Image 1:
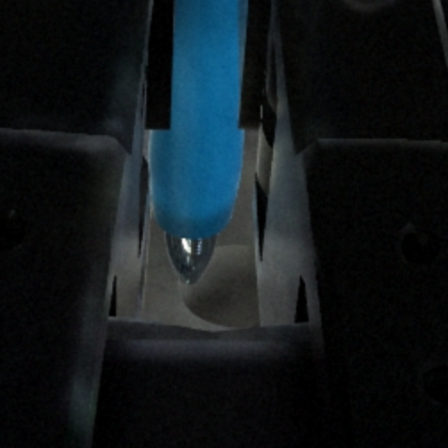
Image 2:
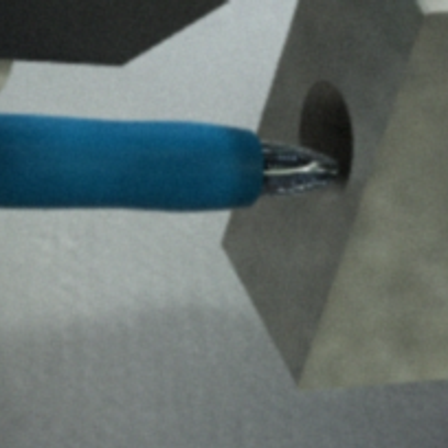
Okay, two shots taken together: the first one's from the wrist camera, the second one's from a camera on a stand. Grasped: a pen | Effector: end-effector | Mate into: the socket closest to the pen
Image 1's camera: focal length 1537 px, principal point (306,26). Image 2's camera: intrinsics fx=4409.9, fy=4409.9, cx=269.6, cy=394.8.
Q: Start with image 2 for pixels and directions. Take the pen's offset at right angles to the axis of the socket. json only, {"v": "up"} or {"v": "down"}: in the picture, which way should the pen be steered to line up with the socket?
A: {"v": "up"}

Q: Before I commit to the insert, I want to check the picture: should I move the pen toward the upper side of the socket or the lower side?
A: Move it toward the upper side in the picture.

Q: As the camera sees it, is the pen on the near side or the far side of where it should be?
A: the near side

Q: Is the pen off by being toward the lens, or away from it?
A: Toward the lens, 4.7 mm.

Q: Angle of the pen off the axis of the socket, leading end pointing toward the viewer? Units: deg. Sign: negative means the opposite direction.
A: -3.0

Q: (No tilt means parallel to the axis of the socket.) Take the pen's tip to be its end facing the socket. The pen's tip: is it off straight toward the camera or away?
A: Away, by 3.0°.

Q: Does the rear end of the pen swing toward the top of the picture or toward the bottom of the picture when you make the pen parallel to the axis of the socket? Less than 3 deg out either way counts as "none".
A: down

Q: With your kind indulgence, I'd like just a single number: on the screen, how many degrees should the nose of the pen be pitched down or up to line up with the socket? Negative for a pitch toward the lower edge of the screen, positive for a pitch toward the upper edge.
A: +4.7°
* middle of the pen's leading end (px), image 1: (189,276)
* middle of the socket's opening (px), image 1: (236,284)
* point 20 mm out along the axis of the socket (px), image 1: (242,164)
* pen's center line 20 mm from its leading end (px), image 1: (194,165)
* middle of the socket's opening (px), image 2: (325,140)
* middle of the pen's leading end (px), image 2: (333,171)
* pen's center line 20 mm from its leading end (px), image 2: (190,167)
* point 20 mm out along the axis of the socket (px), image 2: (180,149)
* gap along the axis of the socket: 1.5 mm
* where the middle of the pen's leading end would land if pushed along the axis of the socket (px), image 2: (344,171)
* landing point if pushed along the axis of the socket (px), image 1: (188,284)

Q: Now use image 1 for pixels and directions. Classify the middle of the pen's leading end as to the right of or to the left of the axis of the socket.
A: left
